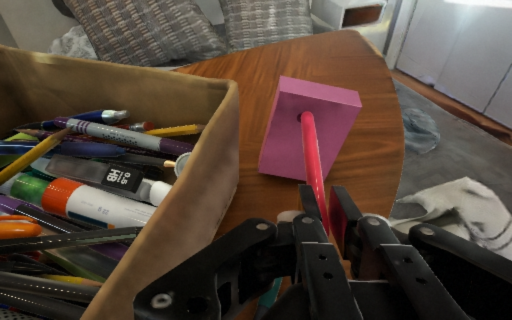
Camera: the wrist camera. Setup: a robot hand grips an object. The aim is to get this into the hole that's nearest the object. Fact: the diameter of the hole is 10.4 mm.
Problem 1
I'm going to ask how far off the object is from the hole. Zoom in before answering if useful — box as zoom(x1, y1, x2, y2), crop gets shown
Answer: zoom(260, 50, 360, 150)
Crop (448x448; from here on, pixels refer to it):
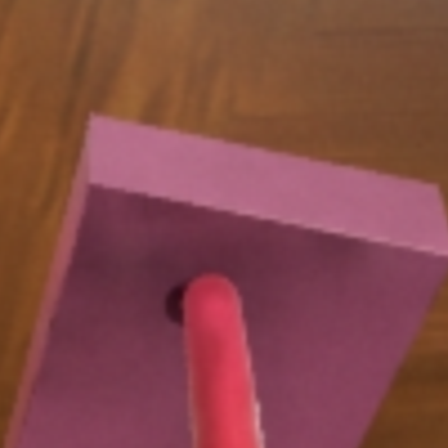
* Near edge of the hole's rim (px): (193, 279)
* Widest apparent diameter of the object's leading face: 50 px
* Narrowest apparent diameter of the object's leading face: 38 px
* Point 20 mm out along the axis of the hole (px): (199, 378)

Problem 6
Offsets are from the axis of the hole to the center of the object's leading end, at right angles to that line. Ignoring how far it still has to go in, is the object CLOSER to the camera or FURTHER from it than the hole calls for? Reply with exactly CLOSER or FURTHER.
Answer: CLOSER

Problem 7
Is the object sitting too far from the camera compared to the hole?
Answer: No
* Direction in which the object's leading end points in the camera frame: [0.04, -0.73, 0.68]
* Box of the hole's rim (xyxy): [164, 279, 225, 328]
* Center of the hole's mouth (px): (194, 304)
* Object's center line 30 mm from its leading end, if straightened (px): (218, 410)
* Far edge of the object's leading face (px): (210, 309)

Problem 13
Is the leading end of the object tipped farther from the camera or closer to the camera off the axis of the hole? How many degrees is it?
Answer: Closer, 4°

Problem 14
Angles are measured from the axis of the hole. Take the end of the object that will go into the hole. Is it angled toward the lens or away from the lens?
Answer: Toward the lens
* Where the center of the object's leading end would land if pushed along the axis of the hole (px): (207, 256)
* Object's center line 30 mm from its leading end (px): (224, 420)
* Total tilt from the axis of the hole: 4°
